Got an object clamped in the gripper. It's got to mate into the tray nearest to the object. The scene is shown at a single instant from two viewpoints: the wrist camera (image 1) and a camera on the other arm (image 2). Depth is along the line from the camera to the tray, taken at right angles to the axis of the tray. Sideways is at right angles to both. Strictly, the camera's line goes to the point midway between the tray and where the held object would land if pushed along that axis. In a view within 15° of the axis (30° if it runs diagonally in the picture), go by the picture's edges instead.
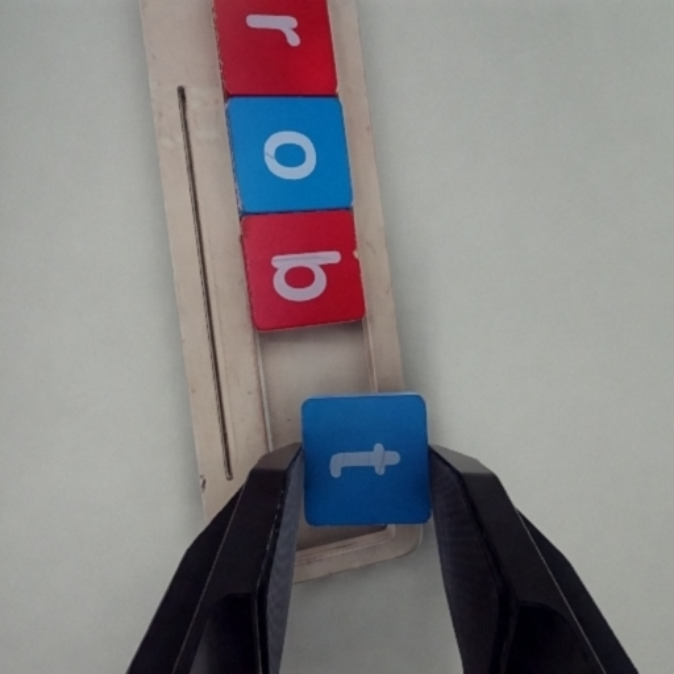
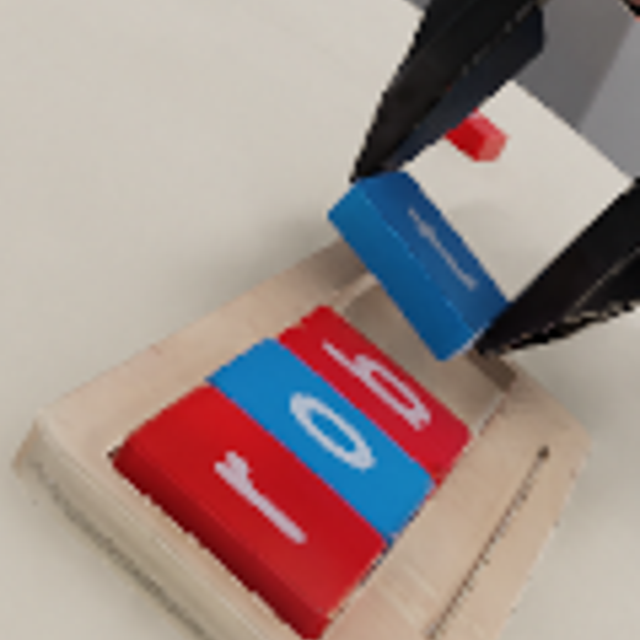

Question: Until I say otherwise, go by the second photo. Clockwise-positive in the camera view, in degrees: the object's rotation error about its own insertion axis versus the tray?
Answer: 5°
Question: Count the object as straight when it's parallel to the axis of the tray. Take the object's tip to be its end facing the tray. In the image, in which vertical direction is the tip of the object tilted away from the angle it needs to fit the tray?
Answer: Up
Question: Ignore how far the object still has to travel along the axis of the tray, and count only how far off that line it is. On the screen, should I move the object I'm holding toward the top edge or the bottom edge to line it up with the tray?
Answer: bottom
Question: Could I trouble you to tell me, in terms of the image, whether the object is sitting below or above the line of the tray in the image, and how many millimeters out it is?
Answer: Above, 8.5 mm
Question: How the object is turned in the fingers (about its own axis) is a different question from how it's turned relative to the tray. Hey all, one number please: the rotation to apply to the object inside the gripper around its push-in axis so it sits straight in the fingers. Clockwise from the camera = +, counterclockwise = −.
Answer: 4°
